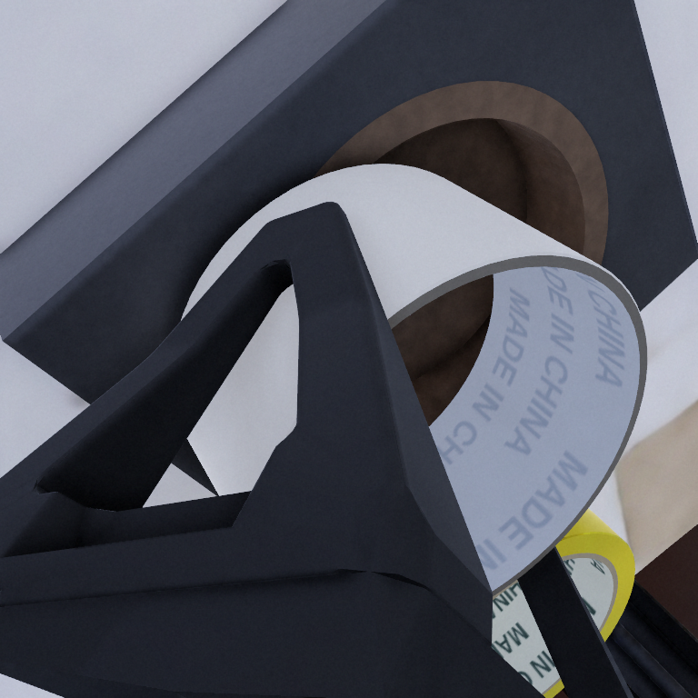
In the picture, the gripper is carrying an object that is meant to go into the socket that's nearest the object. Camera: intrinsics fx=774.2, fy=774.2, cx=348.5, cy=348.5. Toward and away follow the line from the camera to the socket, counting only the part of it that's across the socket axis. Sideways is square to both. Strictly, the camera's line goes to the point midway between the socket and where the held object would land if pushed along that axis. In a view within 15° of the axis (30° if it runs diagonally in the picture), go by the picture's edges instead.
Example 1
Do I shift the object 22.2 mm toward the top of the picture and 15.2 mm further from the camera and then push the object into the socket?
Yes. It's already straight, so go ahead.
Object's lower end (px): (352, 344)
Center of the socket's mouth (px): (446, 296)
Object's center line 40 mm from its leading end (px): (457, 450)
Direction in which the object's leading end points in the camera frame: [-0.47, -0.48, 0.74]
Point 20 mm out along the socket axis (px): (499, 338)
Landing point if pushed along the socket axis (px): (345, 338)
